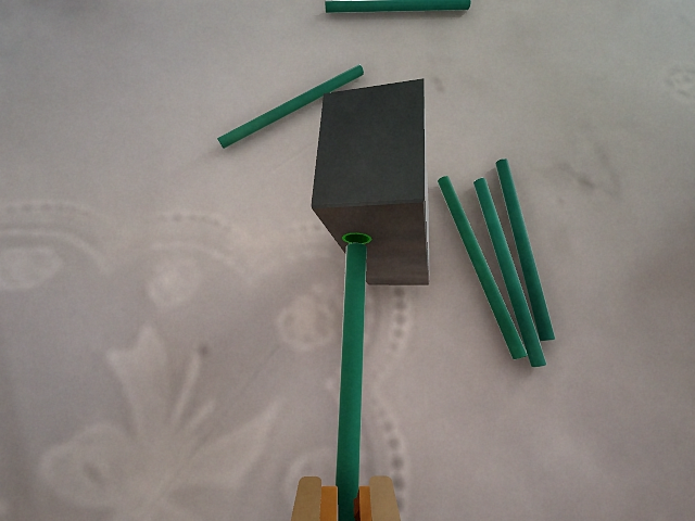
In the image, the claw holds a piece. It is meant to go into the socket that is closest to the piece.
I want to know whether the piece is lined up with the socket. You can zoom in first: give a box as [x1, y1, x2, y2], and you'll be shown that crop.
[280, 200, 460, 380]
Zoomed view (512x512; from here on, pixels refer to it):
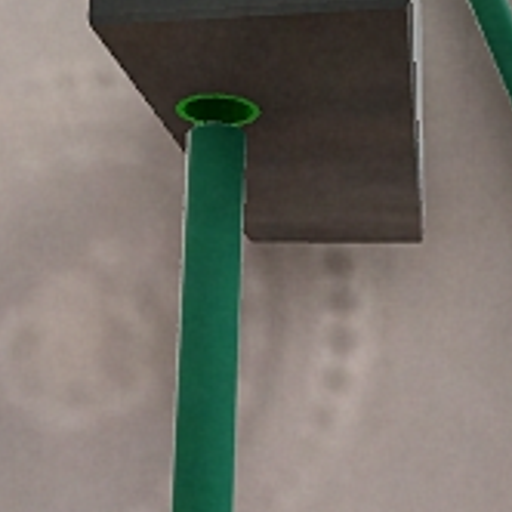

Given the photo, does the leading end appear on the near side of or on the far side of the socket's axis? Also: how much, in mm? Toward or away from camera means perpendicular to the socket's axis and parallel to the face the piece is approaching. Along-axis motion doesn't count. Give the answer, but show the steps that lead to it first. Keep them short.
Leading end at (217, 129), socket at (217, 111)
Gap along the axis ≈ 1.9 mm
Pushed straight in, it lands at (218, 109)
Its miss has a component of 1.8 px to the near side
Scale that way ≈ 4.3 px/mm
Offset = 1.8 / 4.3 = 0.4 mm
Final answer: near side, 0.4 mm

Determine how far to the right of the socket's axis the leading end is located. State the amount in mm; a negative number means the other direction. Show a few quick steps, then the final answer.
Leading end at (217, 129), socket at (217, 111)
Gap along the axis ≈ 1.9 mm
Pushed straight in, it lands at (218, 109)
Its miss has a component of 0.3 px right
Scale that way ≈ 11.42 px/mm
Offset = 0.3 / 11.42 = 0.0 mm
Final answer: 0.0

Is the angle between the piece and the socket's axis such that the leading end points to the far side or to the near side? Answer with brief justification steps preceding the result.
If it were straight, the piece would be seen about 69° from end-on
It's seen about 74° from end-on
Its tail end leans 74 - 69 = 5° to the far side, so its leading end points to the near side
Final answer: near side
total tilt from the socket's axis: 5°
